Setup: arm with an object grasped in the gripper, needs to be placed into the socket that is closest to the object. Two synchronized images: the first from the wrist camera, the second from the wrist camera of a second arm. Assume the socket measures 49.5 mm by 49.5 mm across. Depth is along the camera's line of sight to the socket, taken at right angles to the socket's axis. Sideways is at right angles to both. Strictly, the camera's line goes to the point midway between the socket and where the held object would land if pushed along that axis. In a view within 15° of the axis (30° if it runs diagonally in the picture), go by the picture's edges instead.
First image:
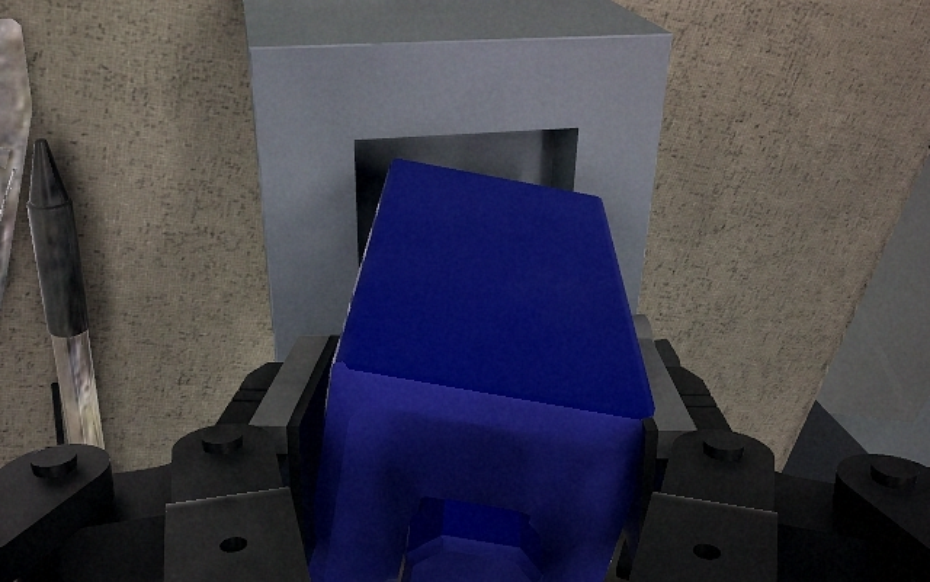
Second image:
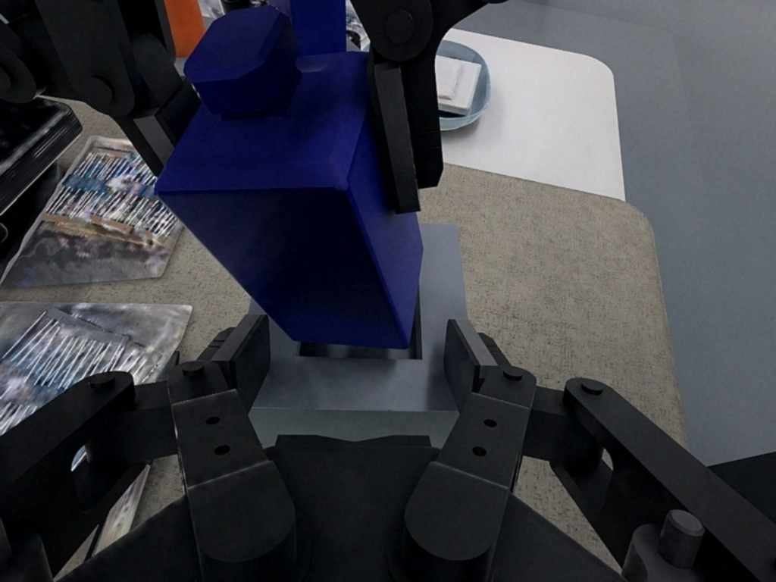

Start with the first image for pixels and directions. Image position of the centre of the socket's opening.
[466, 238]
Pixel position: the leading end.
[477, 270]
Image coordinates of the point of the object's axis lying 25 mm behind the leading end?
[475, 329]
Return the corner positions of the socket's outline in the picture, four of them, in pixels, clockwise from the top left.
[352, 138], [579, 126], [562, 322], [360, 343]
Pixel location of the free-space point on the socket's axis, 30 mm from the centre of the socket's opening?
[502, 301]
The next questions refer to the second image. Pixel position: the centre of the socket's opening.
[360, 301]
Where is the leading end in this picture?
[360, 292]
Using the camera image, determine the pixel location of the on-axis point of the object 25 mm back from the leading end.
[341, 254]
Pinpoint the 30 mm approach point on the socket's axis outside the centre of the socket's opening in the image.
[361, 258]
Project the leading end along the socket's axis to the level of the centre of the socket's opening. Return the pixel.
[359, 307]
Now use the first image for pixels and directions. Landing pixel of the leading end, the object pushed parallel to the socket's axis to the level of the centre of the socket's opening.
[465, 248]
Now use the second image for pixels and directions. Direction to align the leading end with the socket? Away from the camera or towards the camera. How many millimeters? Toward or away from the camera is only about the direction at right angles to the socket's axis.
2.5 mm away
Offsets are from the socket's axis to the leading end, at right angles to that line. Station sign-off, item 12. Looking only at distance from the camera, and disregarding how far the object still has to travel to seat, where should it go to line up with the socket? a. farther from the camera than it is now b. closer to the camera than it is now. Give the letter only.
a
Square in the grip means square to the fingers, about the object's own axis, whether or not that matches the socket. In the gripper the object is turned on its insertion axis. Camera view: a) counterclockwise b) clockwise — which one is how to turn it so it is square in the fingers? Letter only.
a
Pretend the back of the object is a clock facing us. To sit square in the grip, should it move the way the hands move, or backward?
It should move backward, 10.6°.
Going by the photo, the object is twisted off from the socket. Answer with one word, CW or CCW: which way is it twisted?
CW
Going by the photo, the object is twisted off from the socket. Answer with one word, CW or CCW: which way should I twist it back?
CCW
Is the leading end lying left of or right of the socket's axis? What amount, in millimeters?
0.2 mm left
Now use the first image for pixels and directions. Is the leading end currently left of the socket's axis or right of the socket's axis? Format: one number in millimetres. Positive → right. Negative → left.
-1.3
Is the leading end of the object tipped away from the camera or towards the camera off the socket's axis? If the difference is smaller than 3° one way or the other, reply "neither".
Away
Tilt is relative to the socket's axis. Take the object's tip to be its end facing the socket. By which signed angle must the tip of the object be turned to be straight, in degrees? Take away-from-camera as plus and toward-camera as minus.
-7.0°
